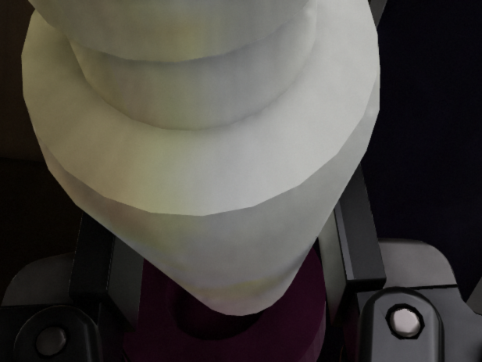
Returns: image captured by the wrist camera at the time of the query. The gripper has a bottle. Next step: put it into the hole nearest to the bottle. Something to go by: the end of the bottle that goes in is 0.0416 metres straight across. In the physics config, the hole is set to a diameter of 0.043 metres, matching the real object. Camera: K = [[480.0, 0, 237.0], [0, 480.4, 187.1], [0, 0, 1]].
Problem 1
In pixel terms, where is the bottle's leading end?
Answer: [239, 257]
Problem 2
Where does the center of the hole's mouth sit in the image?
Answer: [217, 288]
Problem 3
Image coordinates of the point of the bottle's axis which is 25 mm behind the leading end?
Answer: [237, 244]
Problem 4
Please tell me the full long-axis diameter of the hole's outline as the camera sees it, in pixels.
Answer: 109
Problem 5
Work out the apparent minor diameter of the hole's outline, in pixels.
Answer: 94
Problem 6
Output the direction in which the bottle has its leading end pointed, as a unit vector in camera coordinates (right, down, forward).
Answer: [0.03, 0.31, 0.95]
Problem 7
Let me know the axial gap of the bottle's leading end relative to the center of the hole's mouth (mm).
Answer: 21.2
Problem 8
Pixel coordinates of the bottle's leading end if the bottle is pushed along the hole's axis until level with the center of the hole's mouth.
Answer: [247, 284]
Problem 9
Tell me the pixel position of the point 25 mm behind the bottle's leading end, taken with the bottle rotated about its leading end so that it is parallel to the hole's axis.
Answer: [228, 218]
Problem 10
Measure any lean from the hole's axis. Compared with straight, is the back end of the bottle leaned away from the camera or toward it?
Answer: Toward the camera
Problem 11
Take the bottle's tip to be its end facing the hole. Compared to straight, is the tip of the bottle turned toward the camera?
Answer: No
